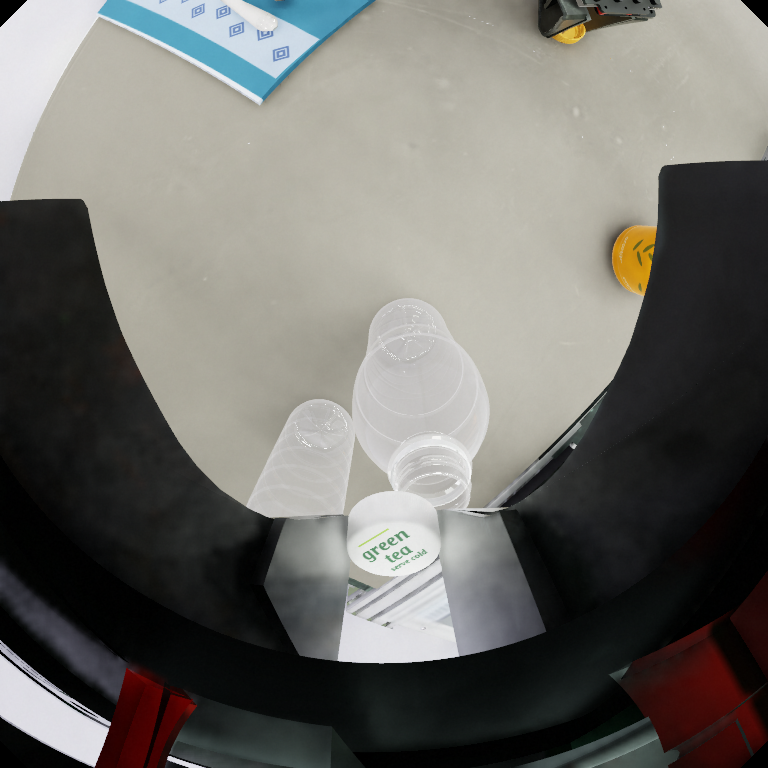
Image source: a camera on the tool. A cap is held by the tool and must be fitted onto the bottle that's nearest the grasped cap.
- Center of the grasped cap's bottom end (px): (393, 523)
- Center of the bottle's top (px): (434, 500)
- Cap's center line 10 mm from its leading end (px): (393, 545)
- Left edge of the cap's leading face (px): (348, 526)
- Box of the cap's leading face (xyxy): [348, 490, 438, 551]
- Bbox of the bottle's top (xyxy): [398, 472, 470, 525]
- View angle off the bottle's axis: 43°
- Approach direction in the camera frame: [0.02, -0.40, 0.92]
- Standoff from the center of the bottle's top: 5 mm
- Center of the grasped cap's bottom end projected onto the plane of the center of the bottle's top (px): (393, 513)
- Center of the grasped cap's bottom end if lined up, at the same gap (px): (436, 510)
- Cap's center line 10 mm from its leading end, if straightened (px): (393, 545)
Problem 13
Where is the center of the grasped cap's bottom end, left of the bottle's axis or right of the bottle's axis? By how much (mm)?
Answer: 15 mm left
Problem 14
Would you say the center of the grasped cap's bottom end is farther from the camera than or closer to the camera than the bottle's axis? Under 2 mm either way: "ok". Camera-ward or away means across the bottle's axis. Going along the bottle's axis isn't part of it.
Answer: Farther
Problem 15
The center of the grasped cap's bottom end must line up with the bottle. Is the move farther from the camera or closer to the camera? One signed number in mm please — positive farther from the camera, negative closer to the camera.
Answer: -5
